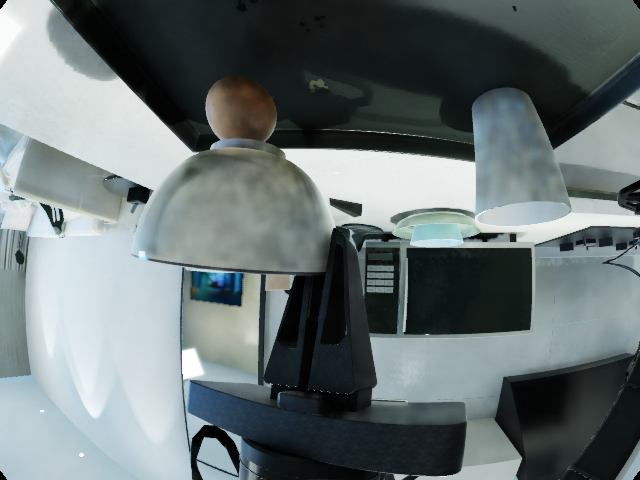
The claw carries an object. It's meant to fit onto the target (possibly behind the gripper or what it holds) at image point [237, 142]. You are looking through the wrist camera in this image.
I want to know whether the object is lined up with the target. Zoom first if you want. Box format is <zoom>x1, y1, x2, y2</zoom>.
<zoom>130, 120, 320, 310</zoom>
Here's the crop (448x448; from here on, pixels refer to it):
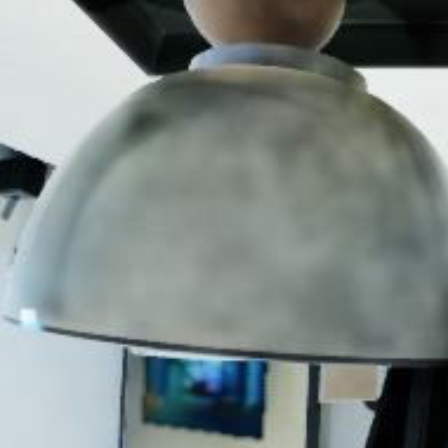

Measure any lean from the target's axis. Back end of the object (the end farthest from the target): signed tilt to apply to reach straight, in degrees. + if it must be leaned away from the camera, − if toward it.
-6°

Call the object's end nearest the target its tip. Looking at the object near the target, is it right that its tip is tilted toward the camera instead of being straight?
Yes

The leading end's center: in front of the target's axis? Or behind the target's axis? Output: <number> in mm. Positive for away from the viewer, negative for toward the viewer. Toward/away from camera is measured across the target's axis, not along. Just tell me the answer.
-6.9

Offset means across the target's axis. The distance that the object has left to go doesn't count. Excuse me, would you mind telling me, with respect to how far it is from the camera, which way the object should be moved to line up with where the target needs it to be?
Farther from the camera
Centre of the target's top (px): (254, 53)
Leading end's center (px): (278, 79)
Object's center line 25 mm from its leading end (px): (265, 176)
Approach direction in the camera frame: [0.04, -0.99, 0.15]
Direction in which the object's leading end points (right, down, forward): [0.08, -1.00, 0.05]
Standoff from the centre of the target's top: 10.0 mm
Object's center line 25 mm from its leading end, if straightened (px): (265, 173)
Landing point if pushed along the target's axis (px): (283, 44)
